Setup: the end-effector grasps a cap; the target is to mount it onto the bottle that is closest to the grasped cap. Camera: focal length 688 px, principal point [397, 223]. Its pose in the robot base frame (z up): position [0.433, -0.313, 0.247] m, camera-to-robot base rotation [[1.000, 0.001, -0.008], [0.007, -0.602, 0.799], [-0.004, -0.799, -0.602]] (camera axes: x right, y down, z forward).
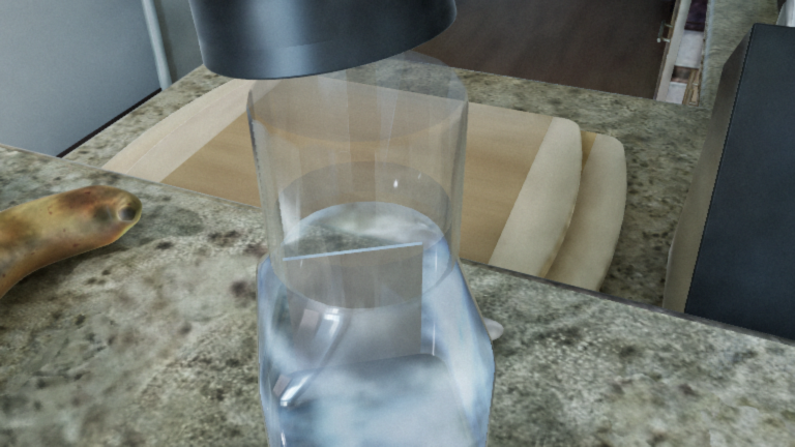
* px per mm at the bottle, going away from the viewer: 2.2
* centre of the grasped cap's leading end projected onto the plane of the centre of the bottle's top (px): [333, 90]
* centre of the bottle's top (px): [357, 87]

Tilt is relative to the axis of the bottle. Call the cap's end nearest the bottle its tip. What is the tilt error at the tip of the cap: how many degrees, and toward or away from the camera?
7° toward the camera

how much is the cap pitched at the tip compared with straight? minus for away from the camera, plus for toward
+7°

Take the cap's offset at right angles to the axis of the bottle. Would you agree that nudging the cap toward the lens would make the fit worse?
Yes

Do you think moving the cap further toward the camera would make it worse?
Yes

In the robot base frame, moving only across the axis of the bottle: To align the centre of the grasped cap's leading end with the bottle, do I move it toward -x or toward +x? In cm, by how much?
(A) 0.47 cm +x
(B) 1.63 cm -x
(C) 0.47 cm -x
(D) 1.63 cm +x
A
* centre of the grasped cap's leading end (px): [330, 33]

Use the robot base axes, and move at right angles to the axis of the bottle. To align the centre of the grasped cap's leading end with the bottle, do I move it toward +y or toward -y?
+y
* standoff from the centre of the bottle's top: 1.17 cm

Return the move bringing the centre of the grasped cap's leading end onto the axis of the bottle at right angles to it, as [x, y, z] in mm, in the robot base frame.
[4.7, 1.4, 0.0]
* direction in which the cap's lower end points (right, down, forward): [0.16, 0.84, 0.51]

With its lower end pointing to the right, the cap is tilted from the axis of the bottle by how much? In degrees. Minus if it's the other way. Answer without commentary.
9
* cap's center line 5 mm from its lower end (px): [324, 6]

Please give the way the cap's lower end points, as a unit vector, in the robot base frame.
[0.16, -0.10, -0.98]

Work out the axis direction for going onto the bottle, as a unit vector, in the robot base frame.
[0.00, 0.00, -1.00]
